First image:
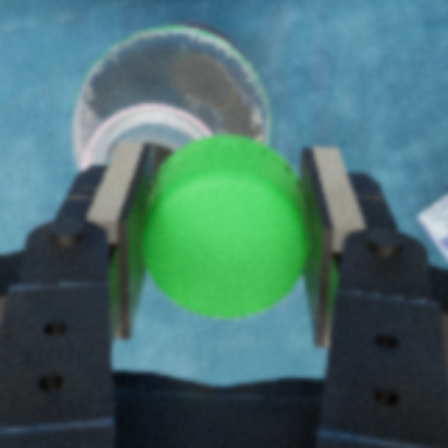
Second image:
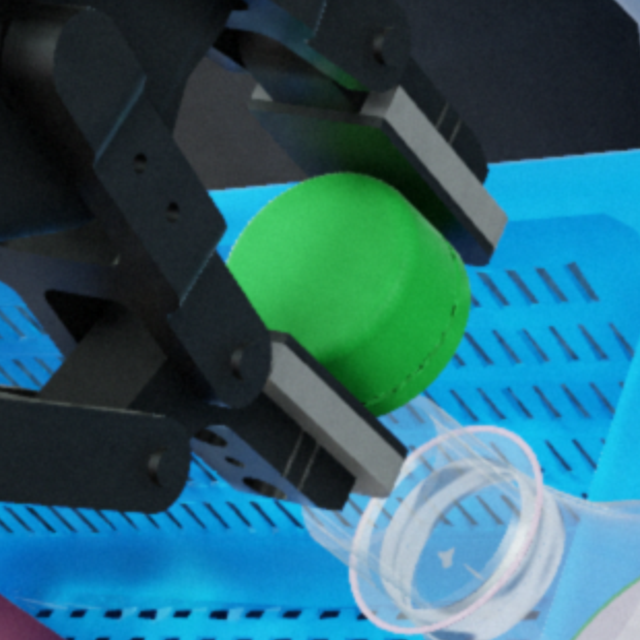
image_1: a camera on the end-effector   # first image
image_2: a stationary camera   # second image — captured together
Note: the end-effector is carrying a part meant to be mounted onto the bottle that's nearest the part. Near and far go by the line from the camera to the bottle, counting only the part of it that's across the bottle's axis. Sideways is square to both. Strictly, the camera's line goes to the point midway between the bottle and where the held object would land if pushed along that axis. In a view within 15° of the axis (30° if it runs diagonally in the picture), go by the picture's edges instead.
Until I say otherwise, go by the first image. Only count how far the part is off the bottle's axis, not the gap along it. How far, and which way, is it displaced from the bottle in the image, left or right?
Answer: 17 mm right
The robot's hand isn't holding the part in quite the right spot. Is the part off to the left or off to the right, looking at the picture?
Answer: It's off to the right.
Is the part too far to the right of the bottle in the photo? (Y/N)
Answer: Y
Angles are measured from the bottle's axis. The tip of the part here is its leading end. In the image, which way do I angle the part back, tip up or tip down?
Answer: Tip down
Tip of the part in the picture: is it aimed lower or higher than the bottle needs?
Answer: higher
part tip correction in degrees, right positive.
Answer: -2
